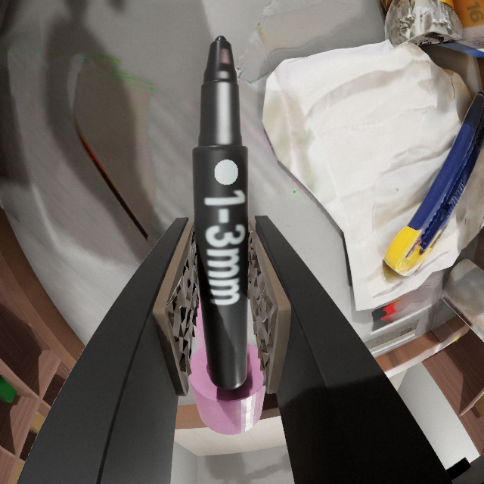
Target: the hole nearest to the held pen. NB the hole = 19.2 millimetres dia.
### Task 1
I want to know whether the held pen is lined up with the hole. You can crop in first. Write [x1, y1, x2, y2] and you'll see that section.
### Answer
[140, 220, 360, 440]
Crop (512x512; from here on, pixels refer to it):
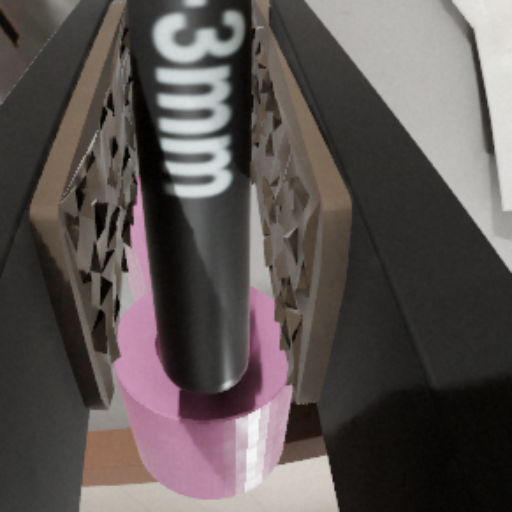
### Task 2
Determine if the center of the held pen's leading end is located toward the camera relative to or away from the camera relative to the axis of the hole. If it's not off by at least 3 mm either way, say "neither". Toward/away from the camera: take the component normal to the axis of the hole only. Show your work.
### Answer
Leading end at [205, 365], hole at [204, 342]
Gap along the axis ≈ 2.6 mm
Pushed straight in, it lands at [205, 373]
Its miss has a component of 31.0 px toward the camera
Scale that way ≈ 4.16 px/mm
Offset = 31.0 / 4.16 = 7.5 mm
Final answer: Toward
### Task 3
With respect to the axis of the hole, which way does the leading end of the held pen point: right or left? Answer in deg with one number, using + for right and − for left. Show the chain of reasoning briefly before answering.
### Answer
Leading end at [205, 365]
50 mm back along its center line: [193, 122]
If it were straight, that would be at [194, 142]
The difference has a component of 0.2 px left
At about 7.63 px/mm, that's 0.2 / 7.63 = 0.0 mm
Its tail end leans asin(0.0 / 50) = 0° that way
Final answer: 0
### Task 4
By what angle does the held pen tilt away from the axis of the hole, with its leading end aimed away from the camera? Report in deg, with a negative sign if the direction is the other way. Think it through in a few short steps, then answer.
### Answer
Leading end at [205, 365]
50 mm back along its center line: [193, 122]
If it were straight, that would be at [194, 142]
The difference has a component of 22.4 px away from the camera
At about 4.12 px/mm, that's 22.4 / 4.12 = 5.4 mm
Its tail end leans asin(5.4 / 50) = 6° that way, so its leading end points toward the camera
Final answer: -6
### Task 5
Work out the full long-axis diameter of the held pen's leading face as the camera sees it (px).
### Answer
84 px
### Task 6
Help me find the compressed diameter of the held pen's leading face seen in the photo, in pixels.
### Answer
61 px
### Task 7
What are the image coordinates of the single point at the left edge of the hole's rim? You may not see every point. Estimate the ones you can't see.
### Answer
[154, 343]
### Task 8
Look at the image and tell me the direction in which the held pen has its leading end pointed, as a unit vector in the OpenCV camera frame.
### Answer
[0.00, 0.95, 0.31]
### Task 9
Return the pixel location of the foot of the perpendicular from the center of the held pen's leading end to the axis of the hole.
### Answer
[203, 334]
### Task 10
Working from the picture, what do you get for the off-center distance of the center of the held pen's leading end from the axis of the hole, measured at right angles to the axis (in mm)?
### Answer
7.5 mm
